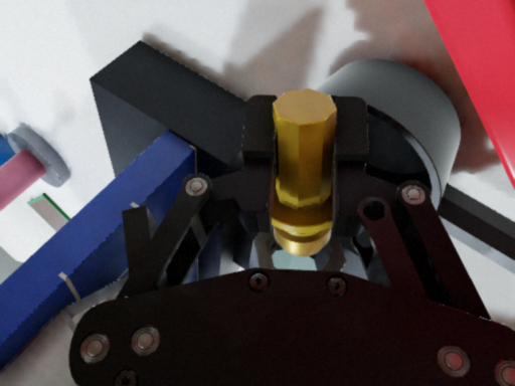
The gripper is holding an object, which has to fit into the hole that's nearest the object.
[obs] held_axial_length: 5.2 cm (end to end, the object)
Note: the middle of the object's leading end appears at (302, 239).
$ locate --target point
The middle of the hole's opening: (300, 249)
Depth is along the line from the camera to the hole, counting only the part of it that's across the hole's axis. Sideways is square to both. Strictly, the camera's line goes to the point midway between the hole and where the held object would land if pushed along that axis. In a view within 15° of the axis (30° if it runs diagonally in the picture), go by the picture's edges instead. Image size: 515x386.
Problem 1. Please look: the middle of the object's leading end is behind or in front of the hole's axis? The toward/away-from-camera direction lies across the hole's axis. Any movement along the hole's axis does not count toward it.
Behind
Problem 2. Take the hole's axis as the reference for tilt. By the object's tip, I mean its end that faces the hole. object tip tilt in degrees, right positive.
12
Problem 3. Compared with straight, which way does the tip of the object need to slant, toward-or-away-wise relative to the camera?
Away from the camera
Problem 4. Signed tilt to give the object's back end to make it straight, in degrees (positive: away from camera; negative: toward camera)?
-9°
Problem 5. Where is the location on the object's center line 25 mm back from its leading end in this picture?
(302, 183)
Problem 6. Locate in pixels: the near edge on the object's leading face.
(294, 257)
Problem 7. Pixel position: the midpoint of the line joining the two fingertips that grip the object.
(305, 123)
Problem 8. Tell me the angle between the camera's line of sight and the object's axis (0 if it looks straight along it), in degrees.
40
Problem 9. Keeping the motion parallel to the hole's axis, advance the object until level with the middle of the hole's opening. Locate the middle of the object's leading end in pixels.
(300, 244)
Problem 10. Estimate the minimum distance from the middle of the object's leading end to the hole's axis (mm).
2.1
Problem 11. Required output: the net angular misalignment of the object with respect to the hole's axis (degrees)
15
